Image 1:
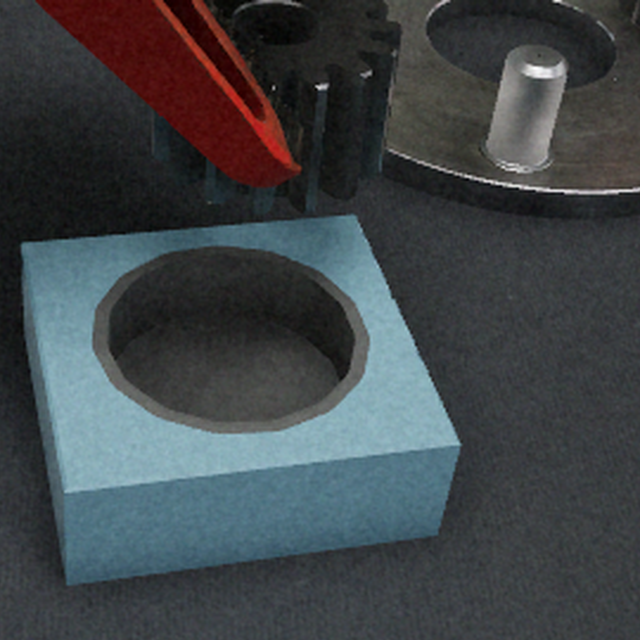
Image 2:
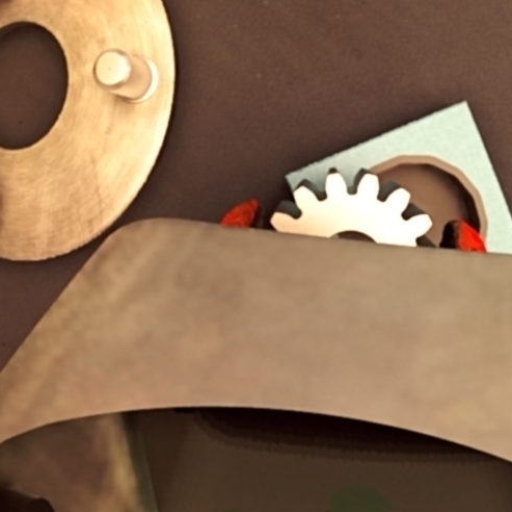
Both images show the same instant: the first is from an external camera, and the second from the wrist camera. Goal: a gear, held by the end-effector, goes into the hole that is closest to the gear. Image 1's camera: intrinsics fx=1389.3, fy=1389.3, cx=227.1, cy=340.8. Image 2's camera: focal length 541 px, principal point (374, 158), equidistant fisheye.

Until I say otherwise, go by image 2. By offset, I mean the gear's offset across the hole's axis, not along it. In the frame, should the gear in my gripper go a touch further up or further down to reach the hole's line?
down
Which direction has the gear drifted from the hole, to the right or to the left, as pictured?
It has drifted to the left.
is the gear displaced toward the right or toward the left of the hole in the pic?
toward the left
